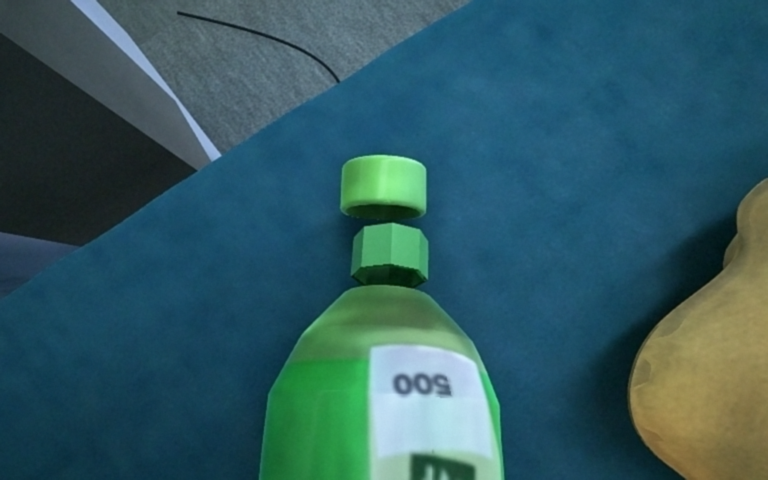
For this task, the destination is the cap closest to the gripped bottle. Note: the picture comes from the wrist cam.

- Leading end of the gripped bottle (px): (391, 239)
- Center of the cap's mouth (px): (383, 212)
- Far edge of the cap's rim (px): (383, 219)
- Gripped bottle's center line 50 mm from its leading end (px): (383, 390)
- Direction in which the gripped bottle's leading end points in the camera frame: [0.05, -0.91, 0.42]
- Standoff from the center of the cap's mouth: 10 mm
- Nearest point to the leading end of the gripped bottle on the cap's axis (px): (382, 240)
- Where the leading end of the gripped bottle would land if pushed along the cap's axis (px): (392, 210)
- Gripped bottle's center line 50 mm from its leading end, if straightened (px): (385, 389)

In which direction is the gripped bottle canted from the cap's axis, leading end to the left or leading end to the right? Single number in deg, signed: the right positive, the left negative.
1

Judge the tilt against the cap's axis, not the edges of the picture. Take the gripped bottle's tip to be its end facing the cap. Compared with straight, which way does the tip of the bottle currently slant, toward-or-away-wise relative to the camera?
Away from the camera

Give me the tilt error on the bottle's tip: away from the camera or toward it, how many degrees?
Away from the camera, 16°

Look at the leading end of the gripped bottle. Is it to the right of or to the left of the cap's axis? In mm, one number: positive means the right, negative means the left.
3
